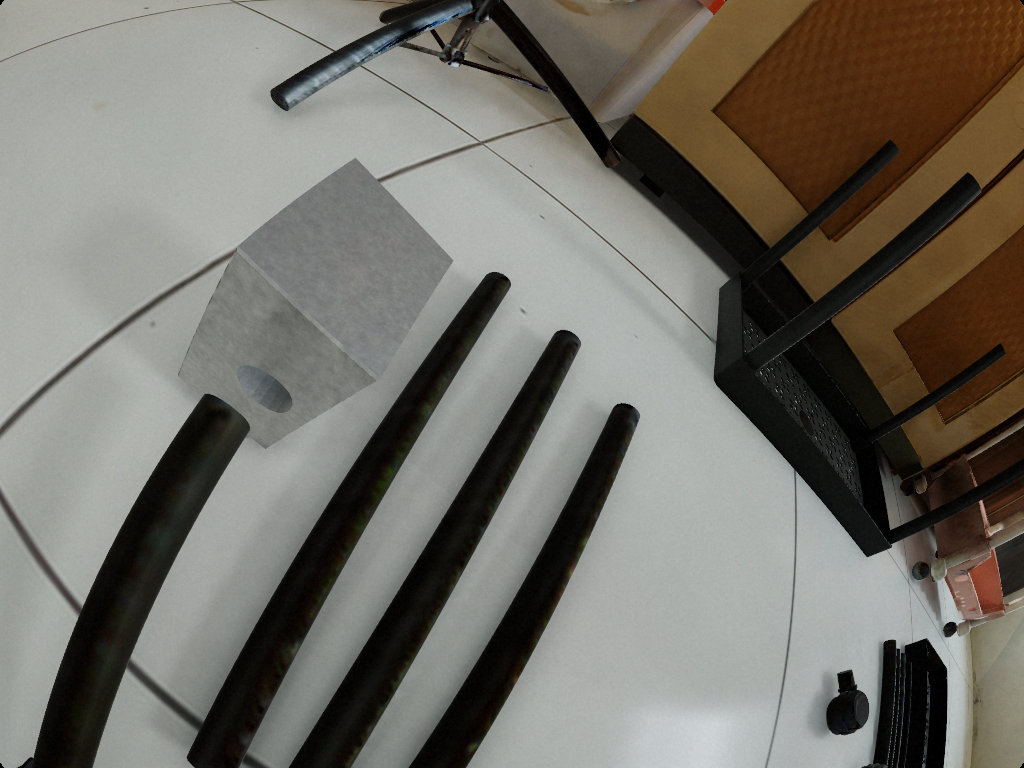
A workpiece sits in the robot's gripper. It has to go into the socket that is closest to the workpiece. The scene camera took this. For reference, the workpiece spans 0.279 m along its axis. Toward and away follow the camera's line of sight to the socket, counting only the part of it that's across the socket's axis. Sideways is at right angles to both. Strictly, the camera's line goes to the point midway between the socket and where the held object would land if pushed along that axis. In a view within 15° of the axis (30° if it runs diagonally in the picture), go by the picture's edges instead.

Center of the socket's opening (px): [264, 389]
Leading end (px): [227, 413]
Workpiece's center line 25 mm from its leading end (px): [181, 484]
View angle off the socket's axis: 65°
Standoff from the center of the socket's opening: 15.7 mm
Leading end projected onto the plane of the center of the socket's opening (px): [255, 375]
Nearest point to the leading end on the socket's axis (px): [238, 427]
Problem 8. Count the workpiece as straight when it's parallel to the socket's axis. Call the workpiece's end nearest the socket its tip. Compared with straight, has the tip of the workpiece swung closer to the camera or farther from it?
closer
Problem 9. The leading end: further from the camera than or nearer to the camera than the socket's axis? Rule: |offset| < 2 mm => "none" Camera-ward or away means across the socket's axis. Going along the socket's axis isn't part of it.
Nearer
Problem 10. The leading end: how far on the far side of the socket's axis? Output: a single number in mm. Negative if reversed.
-4.2
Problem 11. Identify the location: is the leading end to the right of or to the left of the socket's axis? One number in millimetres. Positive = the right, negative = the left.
-5.2
